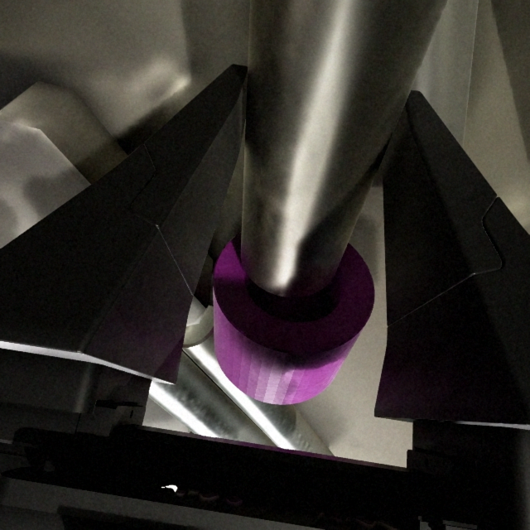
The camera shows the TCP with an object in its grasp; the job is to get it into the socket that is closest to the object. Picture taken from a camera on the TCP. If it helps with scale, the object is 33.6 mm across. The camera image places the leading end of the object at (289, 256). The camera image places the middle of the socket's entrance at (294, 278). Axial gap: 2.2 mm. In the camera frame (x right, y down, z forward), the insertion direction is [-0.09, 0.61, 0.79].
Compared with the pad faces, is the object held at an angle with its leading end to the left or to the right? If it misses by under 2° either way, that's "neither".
neither
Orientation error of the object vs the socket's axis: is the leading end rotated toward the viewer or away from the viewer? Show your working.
If it were straight, the object would be seen about 40° from end-on
It's seen about 35° from end-on
Its back end leans 40 - 35 = 5° toward the viewer, so its leading end points away from the viewer
=> Away
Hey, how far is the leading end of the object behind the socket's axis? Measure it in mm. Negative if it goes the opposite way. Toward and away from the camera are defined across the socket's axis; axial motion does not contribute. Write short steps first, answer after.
Leading end at (289, 256), socket at (294, 278)
Gap along the axis ≈ 2.2 mm
Pushed straight in, it lands at (288, 260)
Its miss has a component of 15.8 px away from the viewer
Scale that way ≈ 2.29 px/mm
Offset = 15.8 / 2.29 = 6.9 mm
=> 6.9
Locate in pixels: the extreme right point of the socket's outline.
(344, 289)
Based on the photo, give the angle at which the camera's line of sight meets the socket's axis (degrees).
37°
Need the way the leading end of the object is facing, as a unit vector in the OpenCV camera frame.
[-0.07, 0.54, 0.84]
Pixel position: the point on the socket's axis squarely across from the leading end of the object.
(295, 274)
